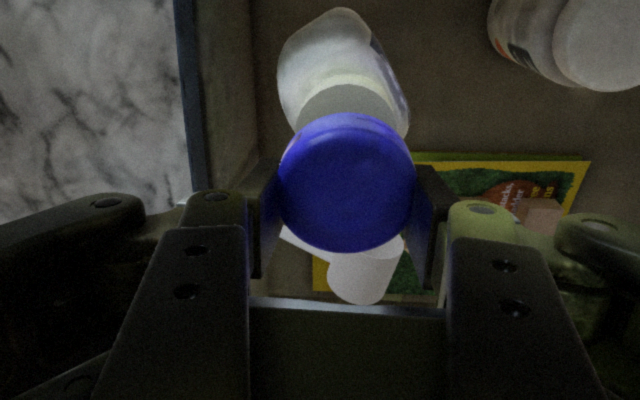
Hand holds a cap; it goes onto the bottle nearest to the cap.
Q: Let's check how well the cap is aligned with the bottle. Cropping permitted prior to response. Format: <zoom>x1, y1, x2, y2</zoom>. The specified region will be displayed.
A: <zoom>220, 0, 470, 250</zoom>
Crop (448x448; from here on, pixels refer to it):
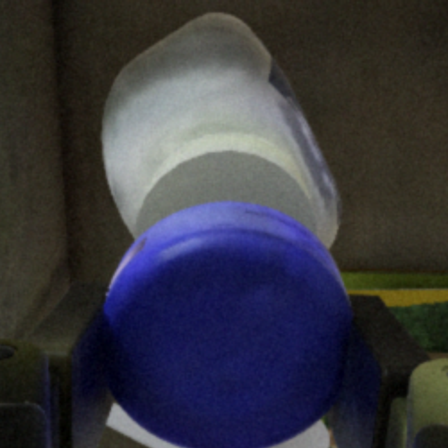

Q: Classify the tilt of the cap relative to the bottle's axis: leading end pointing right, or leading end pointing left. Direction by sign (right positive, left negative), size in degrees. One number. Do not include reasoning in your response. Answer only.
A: 0

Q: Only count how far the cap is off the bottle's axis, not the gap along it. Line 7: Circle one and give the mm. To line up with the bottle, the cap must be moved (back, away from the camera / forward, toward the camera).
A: Forward, toward the camera, 4 mm

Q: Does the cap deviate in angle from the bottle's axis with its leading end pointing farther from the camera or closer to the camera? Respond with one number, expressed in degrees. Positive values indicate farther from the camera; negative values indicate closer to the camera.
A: -1

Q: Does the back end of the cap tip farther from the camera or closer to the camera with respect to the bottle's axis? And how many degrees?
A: 1 degree farther

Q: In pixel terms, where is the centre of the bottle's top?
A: (225, 242)

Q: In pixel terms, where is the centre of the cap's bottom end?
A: (225, 310)

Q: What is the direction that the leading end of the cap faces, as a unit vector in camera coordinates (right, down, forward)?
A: [0.05, -0.50, 0.87]

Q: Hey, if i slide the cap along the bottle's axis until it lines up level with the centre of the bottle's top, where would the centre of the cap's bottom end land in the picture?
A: (225, 259)
